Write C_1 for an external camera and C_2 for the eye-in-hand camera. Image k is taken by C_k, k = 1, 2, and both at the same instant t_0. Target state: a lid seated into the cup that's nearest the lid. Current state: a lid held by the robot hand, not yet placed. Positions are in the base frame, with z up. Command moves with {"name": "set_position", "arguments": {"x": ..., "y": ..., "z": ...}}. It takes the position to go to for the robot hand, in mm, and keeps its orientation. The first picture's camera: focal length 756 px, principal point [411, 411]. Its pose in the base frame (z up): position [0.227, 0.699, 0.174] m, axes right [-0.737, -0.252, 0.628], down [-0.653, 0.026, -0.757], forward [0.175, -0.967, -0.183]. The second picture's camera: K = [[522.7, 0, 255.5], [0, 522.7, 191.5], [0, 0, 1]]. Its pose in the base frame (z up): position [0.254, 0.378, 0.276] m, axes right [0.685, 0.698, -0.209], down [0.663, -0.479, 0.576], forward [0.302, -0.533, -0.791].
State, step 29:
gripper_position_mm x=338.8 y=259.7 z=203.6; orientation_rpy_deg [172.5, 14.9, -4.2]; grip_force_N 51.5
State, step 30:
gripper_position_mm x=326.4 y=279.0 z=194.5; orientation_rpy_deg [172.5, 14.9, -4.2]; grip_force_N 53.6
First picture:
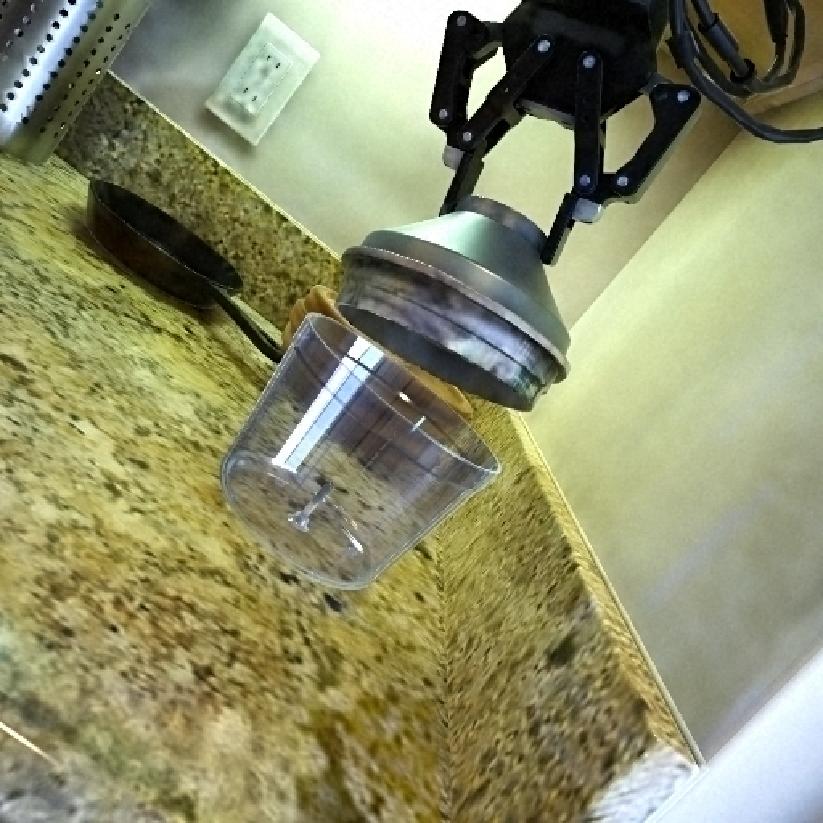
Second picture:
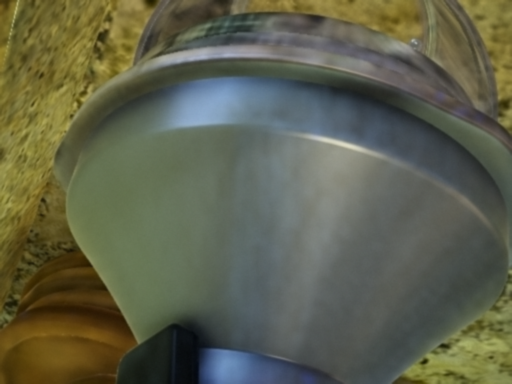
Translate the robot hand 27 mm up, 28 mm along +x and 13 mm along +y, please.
{"name": "set_position", "arguments": {"x": 354.4, "y": 292.0, "z": 221.5}}
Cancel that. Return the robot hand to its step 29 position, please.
{"name": "set_position", "arguments": {"x": 338.8, "y": 259.7, "z": 203.6}}
